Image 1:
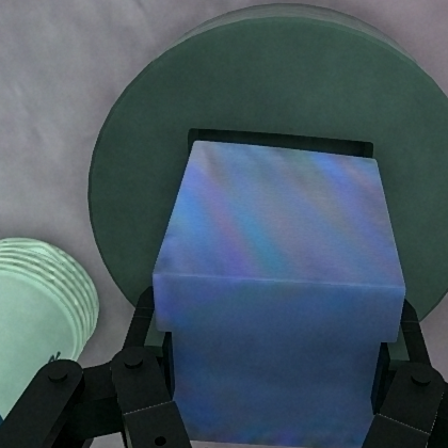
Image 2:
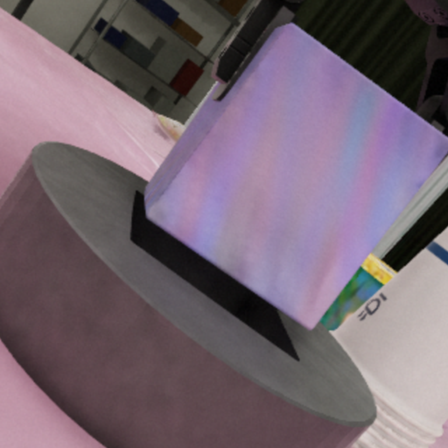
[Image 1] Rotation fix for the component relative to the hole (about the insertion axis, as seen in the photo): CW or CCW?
CCW
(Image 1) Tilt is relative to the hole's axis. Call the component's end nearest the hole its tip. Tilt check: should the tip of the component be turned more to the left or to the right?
right
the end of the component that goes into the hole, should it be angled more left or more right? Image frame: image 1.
right
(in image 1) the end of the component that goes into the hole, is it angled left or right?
left
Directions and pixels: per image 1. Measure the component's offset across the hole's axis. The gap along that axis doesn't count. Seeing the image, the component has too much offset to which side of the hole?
The right
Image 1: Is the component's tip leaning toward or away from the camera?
It's leaning toward the camera.
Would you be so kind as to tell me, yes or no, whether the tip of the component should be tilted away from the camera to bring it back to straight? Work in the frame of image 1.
Yes
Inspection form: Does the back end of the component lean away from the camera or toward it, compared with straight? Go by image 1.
The back end leans 5° away from the camera.
